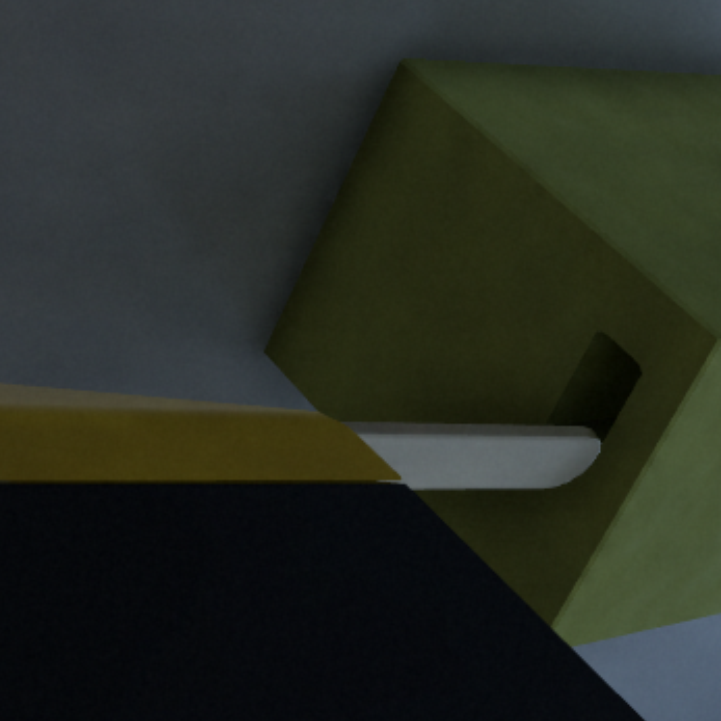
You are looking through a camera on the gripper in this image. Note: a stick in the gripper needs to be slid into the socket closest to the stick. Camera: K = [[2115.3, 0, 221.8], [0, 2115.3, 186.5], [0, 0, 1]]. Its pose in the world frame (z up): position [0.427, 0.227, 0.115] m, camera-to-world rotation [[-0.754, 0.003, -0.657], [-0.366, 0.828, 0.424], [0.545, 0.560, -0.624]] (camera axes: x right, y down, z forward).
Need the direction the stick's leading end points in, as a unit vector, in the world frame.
[-0.99, 0.03, 0.11]
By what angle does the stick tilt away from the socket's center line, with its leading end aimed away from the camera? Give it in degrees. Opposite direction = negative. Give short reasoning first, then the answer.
Leading end at (589, 457)
10 mm back along its center line: (499, 457)
If it were straight, that would be at (506, 469)
The difference has a component of 5.6 px further from the camera
At about 9.66 px/mm, that's 5.6 / 9.66 = 0.6 mm
Its tail end leans asin(0.6 / 10) = 3° that way, so its leading end points nearer to the camera
Answer: -3
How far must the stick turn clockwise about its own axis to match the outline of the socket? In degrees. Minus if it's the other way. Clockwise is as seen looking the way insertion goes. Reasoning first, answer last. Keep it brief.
Across its leading end, its midline runs from (585, 451) to (593, 464)
Matched to the socket, that would run from (584, 452) to (594, 462)
So it's rolled about 10° clockwise
Answer: -10
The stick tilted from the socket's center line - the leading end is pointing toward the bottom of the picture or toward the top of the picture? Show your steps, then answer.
Leading end at (589, 457)
10 mm back along its center line: (499, 457)
If it were straight, that would be at (506, 469)
The difference has a component of 12.4 px toward the top of the picture
At about 13.04 px/mm, that's 12.4 / 13.04 = 1.0 mm
Its tail end leans asin(1.0 / 10) = 6° that way, so its leading end points toward the bottom of the picture
Answer: Down
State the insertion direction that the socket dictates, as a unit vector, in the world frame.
[-1.00, 0.00, 0.00]
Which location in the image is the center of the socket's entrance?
(592, 400)
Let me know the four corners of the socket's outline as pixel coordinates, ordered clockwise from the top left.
(598, 326), (644, 368), (585, 473), (541, 430)
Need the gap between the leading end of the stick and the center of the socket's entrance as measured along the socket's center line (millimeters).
1.2 mm
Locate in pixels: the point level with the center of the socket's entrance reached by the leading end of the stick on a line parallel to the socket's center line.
(598, 456)
